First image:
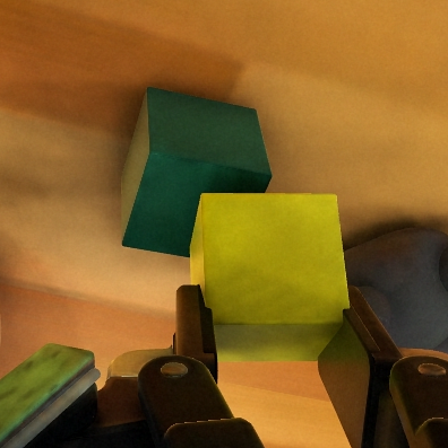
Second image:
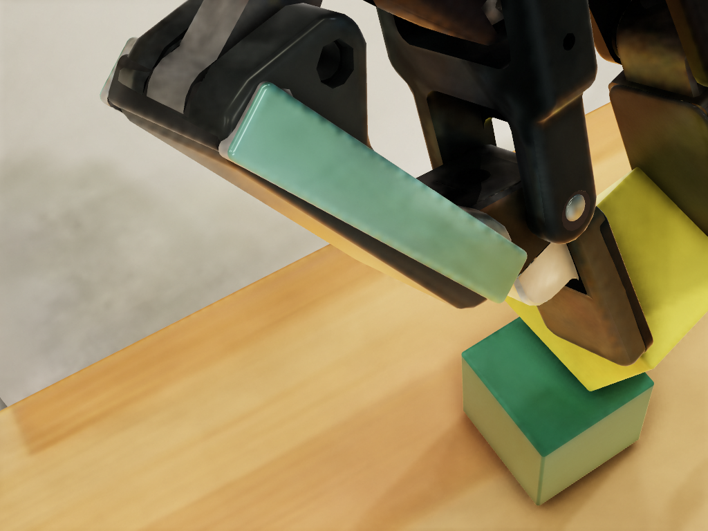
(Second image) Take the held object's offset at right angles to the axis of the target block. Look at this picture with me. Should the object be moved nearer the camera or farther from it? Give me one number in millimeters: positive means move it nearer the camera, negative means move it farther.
+13.6 mm
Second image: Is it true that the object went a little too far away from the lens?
Yes
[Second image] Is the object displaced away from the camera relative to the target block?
Yes
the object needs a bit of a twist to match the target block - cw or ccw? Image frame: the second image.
cw
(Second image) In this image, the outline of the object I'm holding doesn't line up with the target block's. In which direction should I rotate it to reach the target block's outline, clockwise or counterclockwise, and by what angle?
Clockwise, 13°.
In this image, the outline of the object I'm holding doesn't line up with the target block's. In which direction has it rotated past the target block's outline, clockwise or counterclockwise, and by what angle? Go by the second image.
Counterclockwise, 13°.
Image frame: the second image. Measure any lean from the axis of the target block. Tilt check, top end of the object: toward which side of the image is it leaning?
Right
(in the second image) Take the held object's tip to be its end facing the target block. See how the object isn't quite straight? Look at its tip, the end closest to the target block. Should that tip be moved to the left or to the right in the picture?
Right
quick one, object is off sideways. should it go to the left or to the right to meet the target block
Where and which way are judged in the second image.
to the left
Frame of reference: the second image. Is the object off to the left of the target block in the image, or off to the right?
It's off to the right.
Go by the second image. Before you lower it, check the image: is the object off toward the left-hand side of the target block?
No
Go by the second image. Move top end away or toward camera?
away
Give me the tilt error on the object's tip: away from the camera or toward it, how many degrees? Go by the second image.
Away from the camera, 14°
